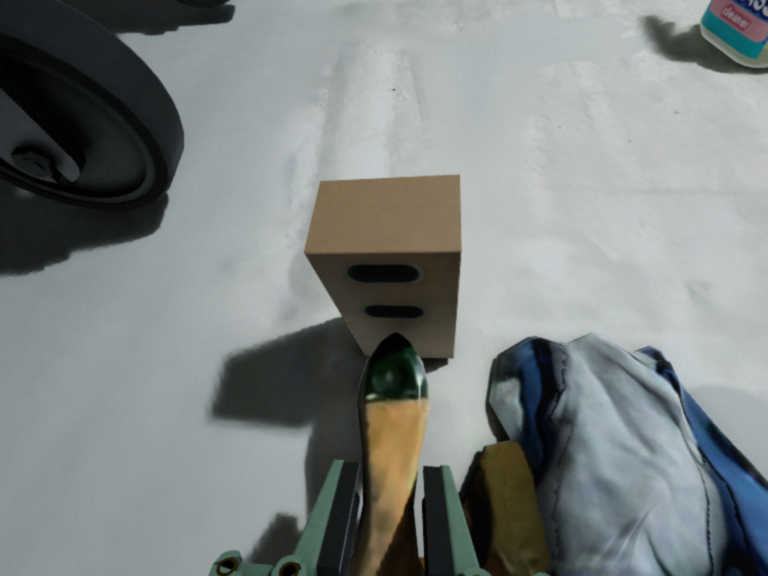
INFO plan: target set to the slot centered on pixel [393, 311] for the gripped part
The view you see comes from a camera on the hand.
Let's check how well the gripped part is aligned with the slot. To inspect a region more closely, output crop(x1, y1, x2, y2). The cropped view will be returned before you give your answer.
crop(140, 236, 480, 576)
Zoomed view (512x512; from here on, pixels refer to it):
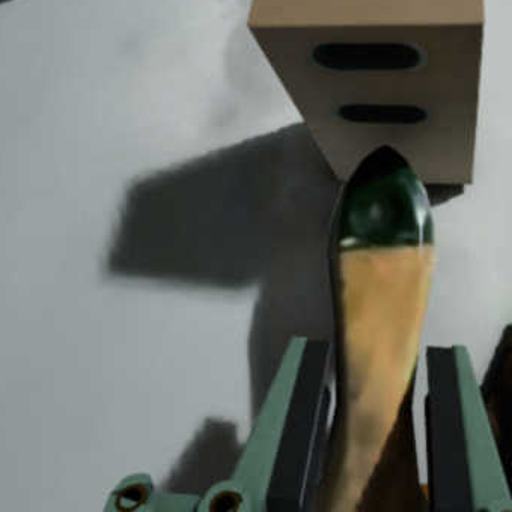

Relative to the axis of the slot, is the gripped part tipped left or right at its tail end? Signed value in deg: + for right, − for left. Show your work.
Leading end at [385, 147]
50 mm back along its center line: [379, 290]
If it were straight, that would be at [375, 290]
The difference has a component of 4.0 px right
At about 3.05 px/mm, that's 4.0 / 3.05 = 1.3 mm
Its tail end leans asin(1.3 / 50) = 1° that way, so its leading end points left
So: 1

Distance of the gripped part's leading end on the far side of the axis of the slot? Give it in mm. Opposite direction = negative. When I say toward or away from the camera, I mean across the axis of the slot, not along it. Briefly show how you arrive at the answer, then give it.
Leading end at [385, 147], slot at [382, 114]
Gap along the axis ≈ 4.2 mm
Pushed straight in, it lands at [386, 136]
Its miss has a component of 22.1 px to the far side
Scale that way ≈ 1.11 px/mm
Offset = 22.1 / 1.11 = 19.9 mm
So: 19.9

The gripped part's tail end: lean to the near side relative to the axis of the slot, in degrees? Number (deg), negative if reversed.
-1
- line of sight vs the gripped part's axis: 70 degrees
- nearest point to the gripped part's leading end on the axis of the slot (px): [381, 125]
